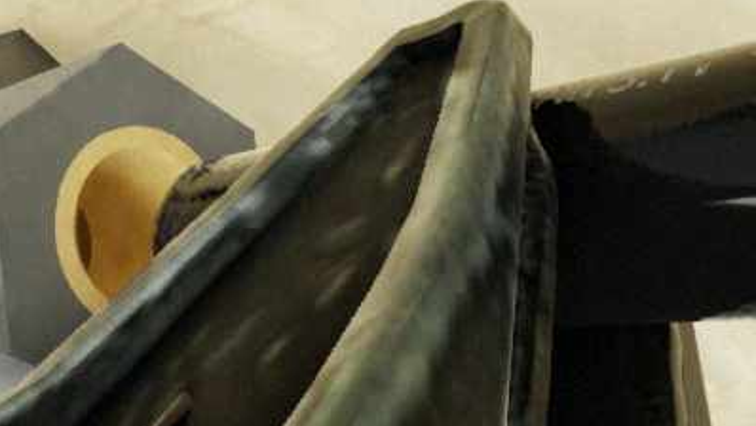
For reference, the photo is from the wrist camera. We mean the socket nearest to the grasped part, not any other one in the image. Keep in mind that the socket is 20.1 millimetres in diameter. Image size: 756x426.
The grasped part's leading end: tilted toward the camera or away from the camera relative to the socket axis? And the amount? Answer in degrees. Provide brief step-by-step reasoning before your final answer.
If it were straight, the grasped part would be seen about 39° from end-on
It's seen about 39° from end-on
Its back end leans 39 - 39 = 0°
Answer: 0°
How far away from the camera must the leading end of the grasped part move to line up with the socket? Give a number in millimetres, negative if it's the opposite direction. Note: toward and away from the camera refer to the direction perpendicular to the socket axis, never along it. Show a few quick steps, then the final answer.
Leading end at (215, 245), socket at (146, 228)
Gap along the axis ≈ 15.7 mm
Pushed straight in, it lands at (131, 256)
Its miss has a component of 18.1 px toward the camera
Scale that way ≈ 6.88 px/mm
Offset = 18.1 / 6.88 = 2.6 mm
Answer: +2.6
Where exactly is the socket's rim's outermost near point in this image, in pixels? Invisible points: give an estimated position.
(74, 237)
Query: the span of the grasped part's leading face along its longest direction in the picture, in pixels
170 px
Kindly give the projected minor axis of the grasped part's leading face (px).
133 px
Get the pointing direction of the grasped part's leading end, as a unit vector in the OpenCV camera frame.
[-0.66, 0.12, 0.74]
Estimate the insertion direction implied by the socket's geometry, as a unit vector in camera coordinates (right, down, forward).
[-0.67, 0.13, 0.73]
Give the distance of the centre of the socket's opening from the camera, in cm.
12.3 cm
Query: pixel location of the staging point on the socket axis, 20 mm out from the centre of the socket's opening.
(255, 211)
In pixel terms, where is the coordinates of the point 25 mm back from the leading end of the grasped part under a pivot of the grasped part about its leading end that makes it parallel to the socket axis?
(392, 224)
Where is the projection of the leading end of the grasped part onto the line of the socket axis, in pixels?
(230, 215)
